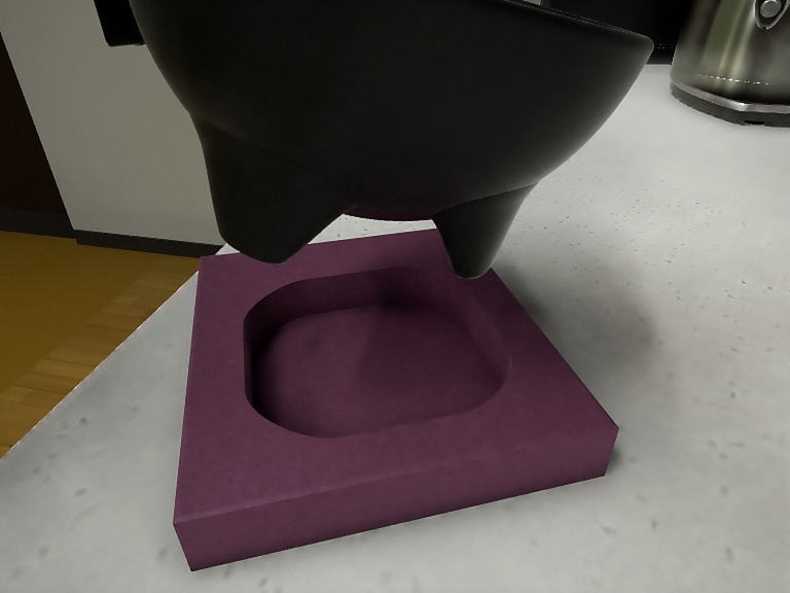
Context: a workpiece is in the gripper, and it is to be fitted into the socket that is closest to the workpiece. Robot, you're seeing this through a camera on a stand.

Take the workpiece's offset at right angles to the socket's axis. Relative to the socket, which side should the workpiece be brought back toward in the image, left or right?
Right
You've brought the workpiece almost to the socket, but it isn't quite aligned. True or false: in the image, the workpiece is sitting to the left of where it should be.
True
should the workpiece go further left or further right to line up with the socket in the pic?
further right
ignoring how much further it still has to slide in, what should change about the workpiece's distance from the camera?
make it closer
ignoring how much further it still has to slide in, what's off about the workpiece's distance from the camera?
it's too far
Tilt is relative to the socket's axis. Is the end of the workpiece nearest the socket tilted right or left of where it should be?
left
